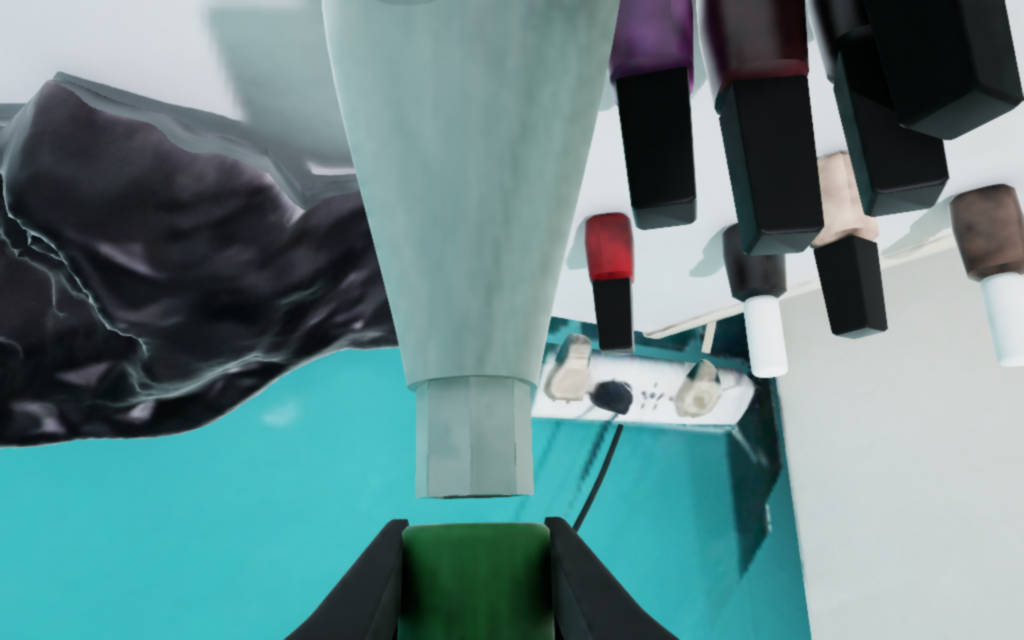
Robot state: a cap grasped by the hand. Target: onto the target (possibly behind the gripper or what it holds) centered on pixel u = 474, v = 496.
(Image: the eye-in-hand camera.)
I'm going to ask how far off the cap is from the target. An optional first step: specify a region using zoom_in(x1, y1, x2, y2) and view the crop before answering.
zoom_in(350, 380, 610, 640)
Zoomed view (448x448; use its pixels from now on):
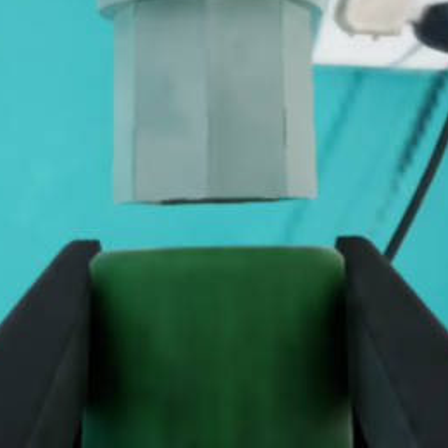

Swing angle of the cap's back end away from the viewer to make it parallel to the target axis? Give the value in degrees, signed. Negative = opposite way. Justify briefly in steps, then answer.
If it were straight, the cap would be seen about 90° from end-on
It's seen about 89° from end-on
Its back end leans 90 - 89 = 1° toward the viewer, so its leading end points away from the viewer
Final answer: +1

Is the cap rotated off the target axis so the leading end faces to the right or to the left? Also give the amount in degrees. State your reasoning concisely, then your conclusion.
Leading end at (217, 248)
10 mm back along its center line: (217, 368)
If it were straight, that would be at (218, 368)
The difference has a component of 1.1 px to the left
At about 11.55 px/mm, that's 1.1 / 11.55 = 0.1 mm
Its back end leans asin(0.1 / 10) = 1° that way, so its leading end points to the right
Final answer: right, 1 degree
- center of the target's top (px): (214, 201)
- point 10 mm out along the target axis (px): (215, 320)
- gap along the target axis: 4.0 mm
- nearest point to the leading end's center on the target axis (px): (215, 248)
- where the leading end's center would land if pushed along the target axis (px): (216, 201)
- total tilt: 2 degrees
